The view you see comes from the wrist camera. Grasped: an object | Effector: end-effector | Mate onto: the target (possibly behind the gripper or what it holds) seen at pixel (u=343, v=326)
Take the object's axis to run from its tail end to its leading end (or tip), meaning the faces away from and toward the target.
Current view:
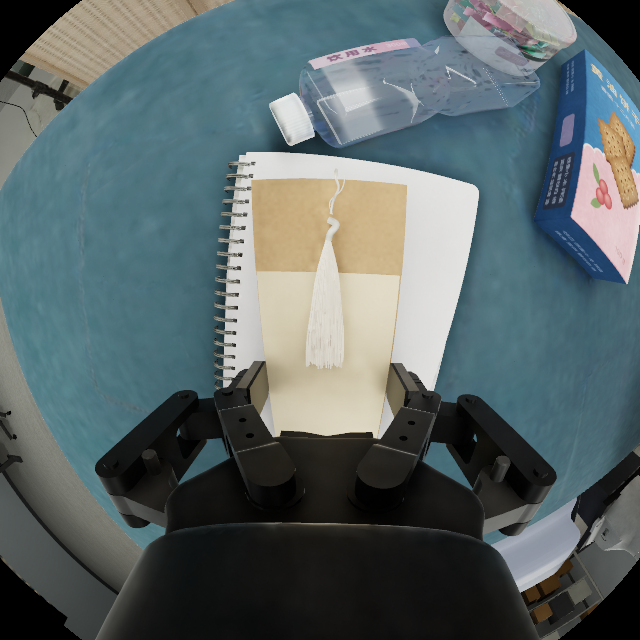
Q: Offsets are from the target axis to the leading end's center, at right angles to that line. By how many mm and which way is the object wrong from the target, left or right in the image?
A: 11.0 mm left

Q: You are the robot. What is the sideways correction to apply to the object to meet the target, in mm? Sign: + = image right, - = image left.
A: +11.0 mm

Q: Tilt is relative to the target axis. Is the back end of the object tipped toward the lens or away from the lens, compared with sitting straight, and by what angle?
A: Away from the lens, 11°

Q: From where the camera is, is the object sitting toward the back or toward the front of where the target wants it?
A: back

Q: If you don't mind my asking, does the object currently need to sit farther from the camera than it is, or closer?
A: closer

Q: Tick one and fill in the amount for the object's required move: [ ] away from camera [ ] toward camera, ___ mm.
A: Toward camera, 22.3 mm

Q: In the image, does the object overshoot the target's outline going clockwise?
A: No.

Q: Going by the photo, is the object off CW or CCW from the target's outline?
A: It's off 8° CCW.

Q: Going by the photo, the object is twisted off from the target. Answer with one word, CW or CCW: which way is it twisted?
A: CCW
